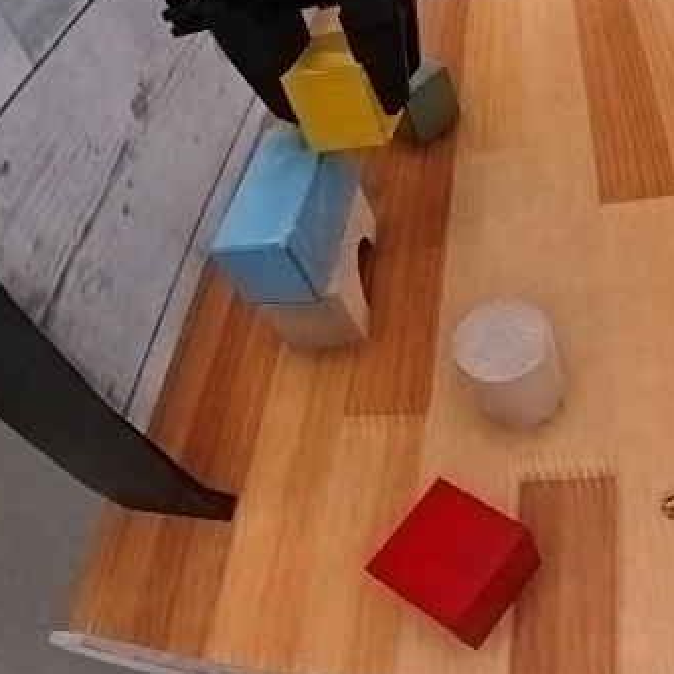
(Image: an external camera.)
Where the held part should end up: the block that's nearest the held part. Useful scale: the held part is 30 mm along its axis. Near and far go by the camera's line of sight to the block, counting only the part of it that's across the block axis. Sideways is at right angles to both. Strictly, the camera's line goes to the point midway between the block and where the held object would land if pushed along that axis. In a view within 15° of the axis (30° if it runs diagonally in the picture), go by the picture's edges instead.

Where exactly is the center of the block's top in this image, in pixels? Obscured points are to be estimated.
(274,180)
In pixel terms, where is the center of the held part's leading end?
(360,125)
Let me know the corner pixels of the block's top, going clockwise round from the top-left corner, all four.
(265,127), (336,117), (285,245), (205,250)
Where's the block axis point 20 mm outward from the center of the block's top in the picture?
(249,135)
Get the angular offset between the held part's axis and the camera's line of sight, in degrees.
61°
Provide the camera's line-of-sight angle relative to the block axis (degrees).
55°
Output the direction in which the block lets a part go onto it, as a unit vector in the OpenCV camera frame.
[0.30, 0.70, 0.64]
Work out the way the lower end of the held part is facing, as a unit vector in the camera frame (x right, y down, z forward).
[0.28, 0.77, 0.58]
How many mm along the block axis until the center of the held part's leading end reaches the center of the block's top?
3.4 mm
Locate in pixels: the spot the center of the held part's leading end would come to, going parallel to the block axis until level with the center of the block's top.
(364,133)
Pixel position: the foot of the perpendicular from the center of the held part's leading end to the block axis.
(270,172)
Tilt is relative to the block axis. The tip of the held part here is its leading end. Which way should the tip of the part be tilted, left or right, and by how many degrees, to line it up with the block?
Right, 3 degrees
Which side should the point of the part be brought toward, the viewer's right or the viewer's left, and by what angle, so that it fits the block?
The viewer's right, 3°
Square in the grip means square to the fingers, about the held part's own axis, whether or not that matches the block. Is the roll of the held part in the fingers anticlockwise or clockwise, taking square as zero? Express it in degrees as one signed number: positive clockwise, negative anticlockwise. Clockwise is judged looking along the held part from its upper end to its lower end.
0
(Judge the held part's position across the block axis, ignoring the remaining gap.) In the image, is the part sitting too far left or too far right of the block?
Right
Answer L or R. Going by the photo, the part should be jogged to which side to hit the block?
L
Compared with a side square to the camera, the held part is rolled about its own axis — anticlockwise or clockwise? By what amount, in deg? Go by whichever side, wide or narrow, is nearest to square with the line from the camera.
clockwise, 26°
